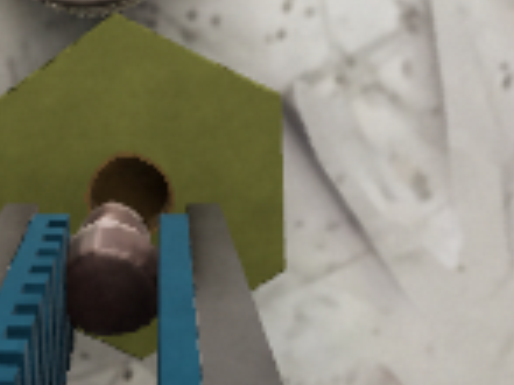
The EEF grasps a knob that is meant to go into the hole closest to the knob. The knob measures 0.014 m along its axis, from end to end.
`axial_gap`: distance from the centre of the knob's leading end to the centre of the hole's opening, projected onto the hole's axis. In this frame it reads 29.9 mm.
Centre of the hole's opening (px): x=129, y=197
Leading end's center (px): x=114, y=228
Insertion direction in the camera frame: [0.04, -0.26, 0.97]
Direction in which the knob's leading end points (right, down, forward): [0.06, -0.54, 0.84]
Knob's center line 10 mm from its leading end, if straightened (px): x=111, y=248
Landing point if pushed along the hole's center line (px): x=120, y=186

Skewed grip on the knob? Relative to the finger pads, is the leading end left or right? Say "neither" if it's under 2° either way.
neither

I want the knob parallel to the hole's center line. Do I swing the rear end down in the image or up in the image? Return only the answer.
Up

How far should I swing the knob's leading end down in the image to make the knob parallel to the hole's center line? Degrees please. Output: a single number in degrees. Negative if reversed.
+18
